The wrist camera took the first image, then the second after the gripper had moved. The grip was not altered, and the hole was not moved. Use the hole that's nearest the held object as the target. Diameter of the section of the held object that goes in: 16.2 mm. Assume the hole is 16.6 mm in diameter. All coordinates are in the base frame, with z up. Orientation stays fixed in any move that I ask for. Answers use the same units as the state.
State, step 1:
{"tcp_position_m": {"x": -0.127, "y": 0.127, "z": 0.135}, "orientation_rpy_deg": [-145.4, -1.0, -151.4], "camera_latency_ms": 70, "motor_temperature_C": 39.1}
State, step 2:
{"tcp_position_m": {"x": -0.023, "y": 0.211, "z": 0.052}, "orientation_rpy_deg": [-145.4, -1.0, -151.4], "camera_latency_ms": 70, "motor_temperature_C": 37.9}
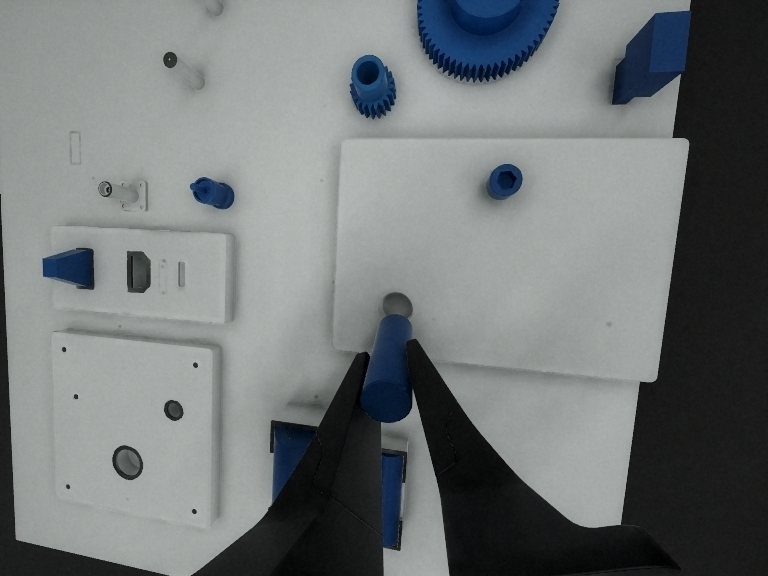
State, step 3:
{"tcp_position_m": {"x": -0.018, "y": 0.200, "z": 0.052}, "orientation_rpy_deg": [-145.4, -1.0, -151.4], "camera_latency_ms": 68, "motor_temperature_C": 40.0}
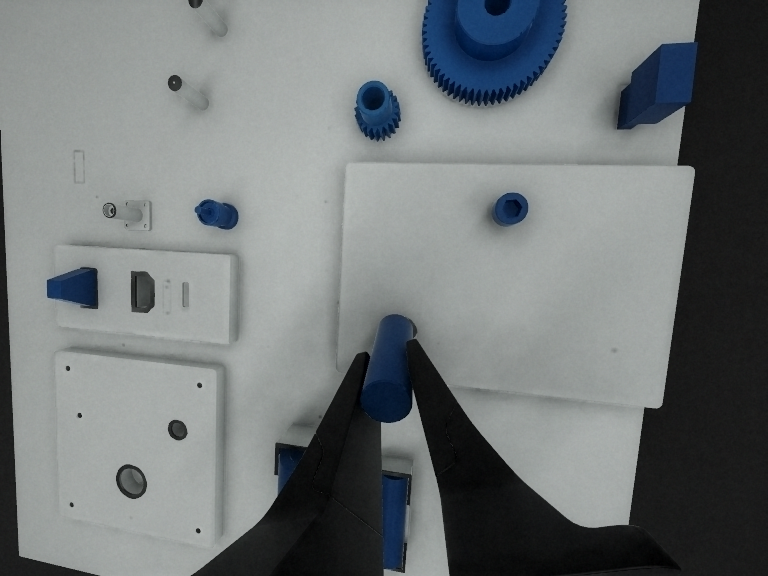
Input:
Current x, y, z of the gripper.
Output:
{"x": -0.018, "y": 0.200, "z": 0.052}
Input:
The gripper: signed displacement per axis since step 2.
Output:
{"x": 0.005, "y": -0.011, "z": 0.000}
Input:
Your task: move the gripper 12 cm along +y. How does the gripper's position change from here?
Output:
{"x": 0.000, "y": 0.120, "z": 0.000}
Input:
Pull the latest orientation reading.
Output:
[-145.4, -1.0, -151.4]
